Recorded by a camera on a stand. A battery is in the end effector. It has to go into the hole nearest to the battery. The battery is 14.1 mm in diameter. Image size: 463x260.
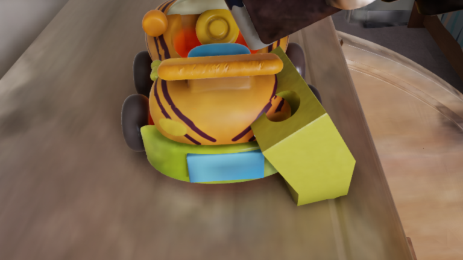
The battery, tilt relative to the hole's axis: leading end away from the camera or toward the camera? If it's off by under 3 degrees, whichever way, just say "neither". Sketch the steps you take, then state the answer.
If it were straight, the battery would be seen about 55° from end-on
It's seen about 72° from end-on
Its back end leans 72 - 55 = 17° away from the camera, so its leading end points toward the camera
=> Toward

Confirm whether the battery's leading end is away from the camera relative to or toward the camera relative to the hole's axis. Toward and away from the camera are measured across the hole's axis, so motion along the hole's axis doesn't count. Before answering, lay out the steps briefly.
Leading end at (268, 42), hole at (282, 105)
Gap along the axis ≈ 23.6 mm
Pushed straight in, it lands at (294, 83)
Its miss has a component of 11.9 px away from the camera
Scale that way ≈ 1.71 px/mm
Offset = 11.9 / 1.71 = 7.0 mm
=> Away
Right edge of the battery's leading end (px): (285, 33)
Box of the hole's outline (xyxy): [264, 90, 300, 121]
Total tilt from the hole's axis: 18 degrees
